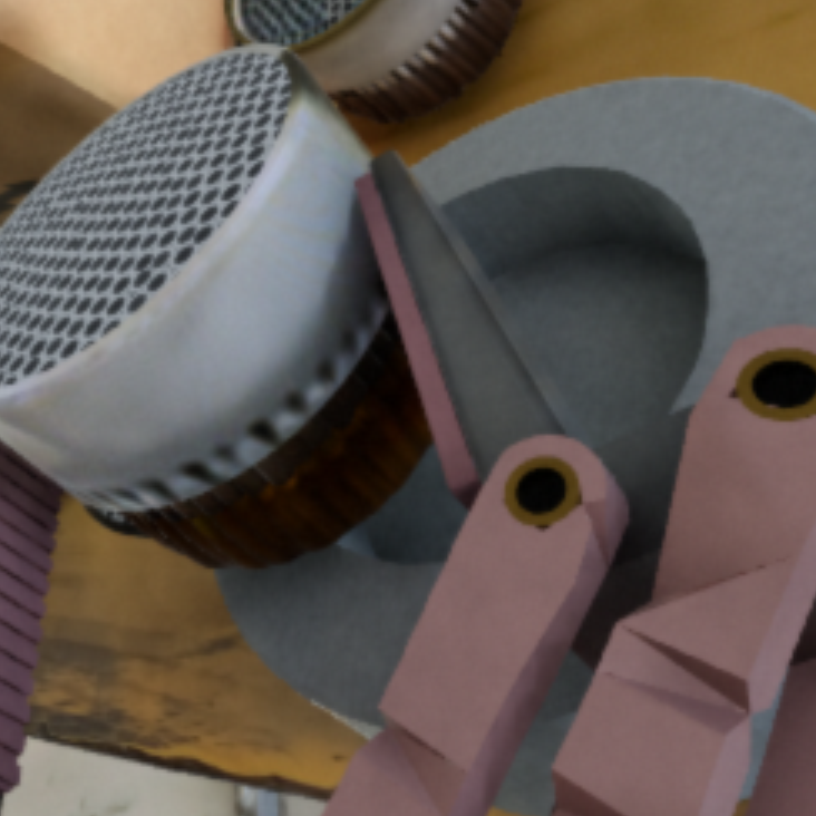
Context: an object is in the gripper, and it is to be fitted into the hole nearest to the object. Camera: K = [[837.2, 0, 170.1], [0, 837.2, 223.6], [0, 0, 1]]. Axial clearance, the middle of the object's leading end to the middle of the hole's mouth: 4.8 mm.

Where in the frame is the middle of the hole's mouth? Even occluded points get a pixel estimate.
[460, 342]
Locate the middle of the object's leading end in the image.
[291, 395]
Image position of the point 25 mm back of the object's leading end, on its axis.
[215, 318]
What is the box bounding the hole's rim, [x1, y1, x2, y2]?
[286, 167, 708, 564]
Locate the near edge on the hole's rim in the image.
[636, 461]
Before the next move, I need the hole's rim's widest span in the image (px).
484
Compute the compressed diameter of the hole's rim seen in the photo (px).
325
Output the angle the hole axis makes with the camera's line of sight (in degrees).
51
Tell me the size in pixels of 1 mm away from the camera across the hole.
3.8
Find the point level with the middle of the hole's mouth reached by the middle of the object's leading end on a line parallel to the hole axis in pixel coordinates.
[306, 408]
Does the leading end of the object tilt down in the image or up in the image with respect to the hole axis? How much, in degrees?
5° down
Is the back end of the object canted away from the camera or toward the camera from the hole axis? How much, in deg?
4° toward
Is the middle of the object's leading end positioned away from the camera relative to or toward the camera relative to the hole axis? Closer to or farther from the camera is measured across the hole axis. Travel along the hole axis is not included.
Away
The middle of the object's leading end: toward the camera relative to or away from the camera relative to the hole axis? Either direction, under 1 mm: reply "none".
Away
